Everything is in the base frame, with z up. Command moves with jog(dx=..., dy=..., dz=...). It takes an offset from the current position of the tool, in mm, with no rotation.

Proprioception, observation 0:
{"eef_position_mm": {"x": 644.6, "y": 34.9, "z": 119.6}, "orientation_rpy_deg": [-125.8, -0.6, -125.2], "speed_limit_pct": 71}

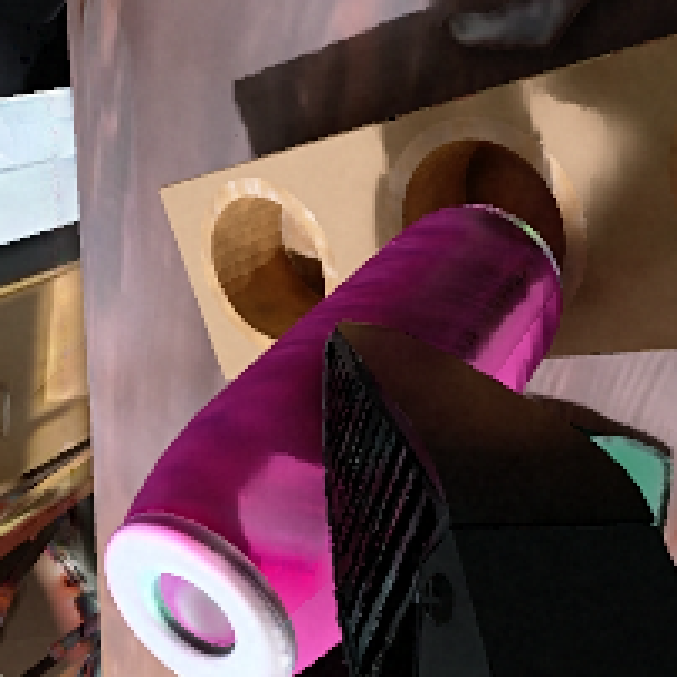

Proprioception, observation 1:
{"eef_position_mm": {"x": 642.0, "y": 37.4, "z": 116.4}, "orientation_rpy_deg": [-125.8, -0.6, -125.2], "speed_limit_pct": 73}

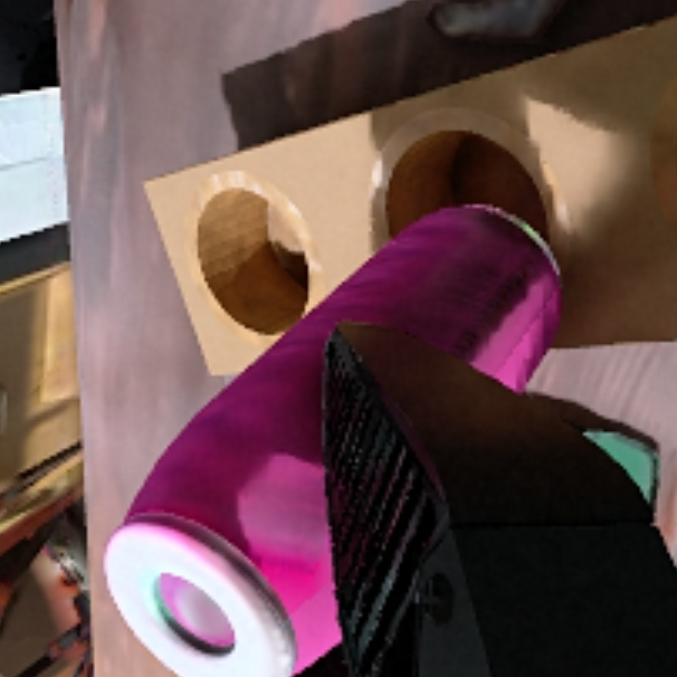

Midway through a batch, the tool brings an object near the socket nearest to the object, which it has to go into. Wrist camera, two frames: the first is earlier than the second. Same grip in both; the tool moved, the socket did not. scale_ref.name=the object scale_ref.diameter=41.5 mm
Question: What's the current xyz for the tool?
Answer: {"x": 642.0, "y": 37.4, "z": 116.4}

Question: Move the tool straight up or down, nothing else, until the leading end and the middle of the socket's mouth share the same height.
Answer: jog(dx=0.0, dy=0.0, dz=-3.5)

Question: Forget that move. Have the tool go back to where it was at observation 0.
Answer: jog(dx=2.6, dy=-2.5, dz=3.2)

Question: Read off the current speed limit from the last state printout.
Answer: 73%
